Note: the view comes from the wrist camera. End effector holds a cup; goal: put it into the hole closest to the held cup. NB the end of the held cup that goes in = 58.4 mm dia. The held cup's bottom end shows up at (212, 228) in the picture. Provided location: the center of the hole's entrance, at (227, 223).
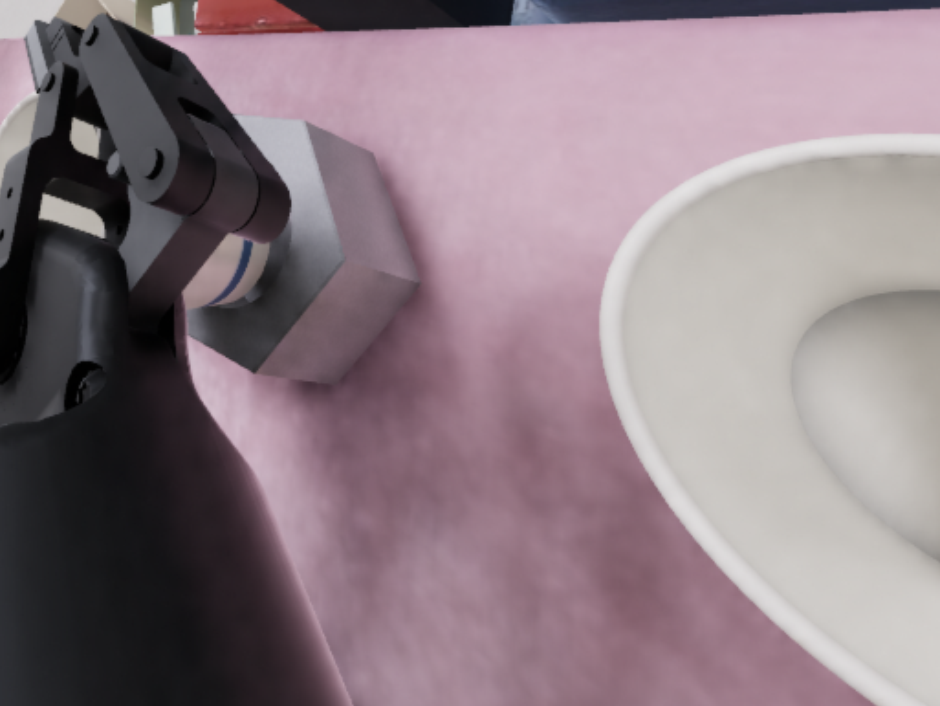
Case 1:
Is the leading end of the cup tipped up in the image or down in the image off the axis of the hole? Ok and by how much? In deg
up, 6°
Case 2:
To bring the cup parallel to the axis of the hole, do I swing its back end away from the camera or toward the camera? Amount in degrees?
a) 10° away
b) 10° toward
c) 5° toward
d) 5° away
d
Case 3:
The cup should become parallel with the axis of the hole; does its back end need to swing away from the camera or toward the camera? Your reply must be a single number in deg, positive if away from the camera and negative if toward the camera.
5
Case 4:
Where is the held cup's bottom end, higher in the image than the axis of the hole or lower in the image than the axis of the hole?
lower
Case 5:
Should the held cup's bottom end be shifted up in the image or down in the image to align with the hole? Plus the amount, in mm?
up, 3.5 mm
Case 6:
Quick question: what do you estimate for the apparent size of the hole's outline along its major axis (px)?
160 px
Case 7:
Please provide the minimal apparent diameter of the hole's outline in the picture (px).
117 px
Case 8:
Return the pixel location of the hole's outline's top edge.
(243, 148)
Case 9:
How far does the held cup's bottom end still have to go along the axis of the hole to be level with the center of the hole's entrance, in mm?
6.7 mm
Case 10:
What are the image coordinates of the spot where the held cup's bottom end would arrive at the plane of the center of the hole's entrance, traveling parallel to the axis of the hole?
(224, 232)
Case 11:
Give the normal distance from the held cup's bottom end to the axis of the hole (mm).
3.5 mm
